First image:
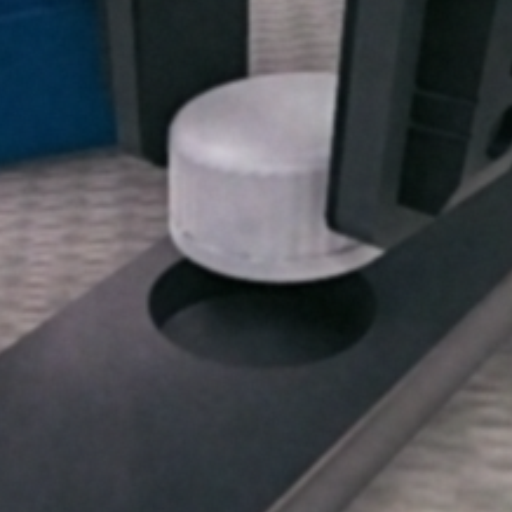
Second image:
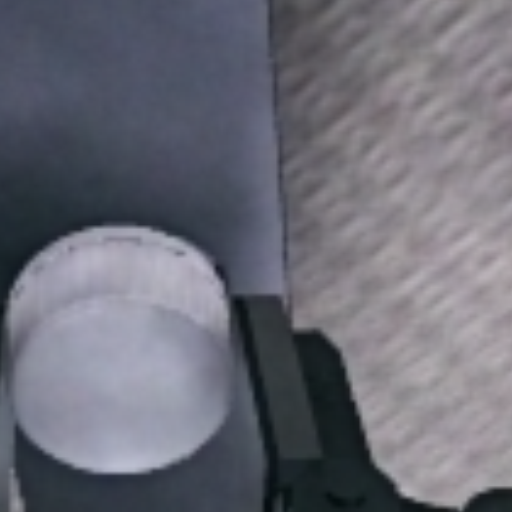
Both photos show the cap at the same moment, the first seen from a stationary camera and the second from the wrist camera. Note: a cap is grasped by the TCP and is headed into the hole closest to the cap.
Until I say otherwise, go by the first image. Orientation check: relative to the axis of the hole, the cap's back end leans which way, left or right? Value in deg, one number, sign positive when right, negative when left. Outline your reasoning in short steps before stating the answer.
Leading end at (279, 222)
10 mm back along its center line: (281, 164)
If it were straight, that would be at (282, 164)
The difference has a component of 0.7 px left
At about 7.43 px/mm, that's 0.7 / 7.43 = 0.1 mm
Its back end leans asin(0.1 / 10) = 1° that way, so its leading end points right
So: -1

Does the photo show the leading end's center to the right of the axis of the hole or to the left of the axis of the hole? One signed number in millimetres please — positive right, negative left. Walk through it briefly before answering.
Leading end at (279, 222), hole at (257, 299)
Gap along the axis ≈ 9.5 mm
Pushed straight in, it lands at (276, 274)
Its miss has a component of 18.1 px right
Scale that way ≈ 6.87 px/mm
Offset = 18.1 / 6.87 = 2.6 mm
So: 2.6

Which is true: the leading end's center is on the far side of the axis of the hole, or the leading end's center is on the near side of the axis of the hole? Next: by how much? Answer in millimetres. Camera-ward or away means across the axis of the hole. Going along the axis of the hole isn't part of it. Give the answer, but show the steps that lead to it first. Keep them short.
The first image: leading end at (279, 222), hole at (257, 299)
The second image: leading end at (117, 317), hole at (130, 318)
Let g be the gap along the axis, d the offset away from the first image's camera, and s the offset to the right in the first image
s ≈ 2.6 mm
In the first image it looks 11.8 mm out along the axis: 0.8 g + 0.59 d - 0.01 s = 11.8
In the second image it looks -0.3 mm out along the axis: 0.58 g - 0.67 d - 0.47 s = -0.3
Solving: g = 9.6 mm, d = 7.0 mm
So: 7.0 mm to the far side
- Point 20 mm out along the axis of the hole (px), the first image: (261, 185)
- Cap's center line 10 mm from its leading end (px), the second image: (119, 358)
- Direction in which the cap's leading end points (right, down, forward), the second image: [-0.07, -0.63, 0.77]
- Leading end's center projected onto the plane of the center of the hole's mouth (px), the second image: (115, 281)
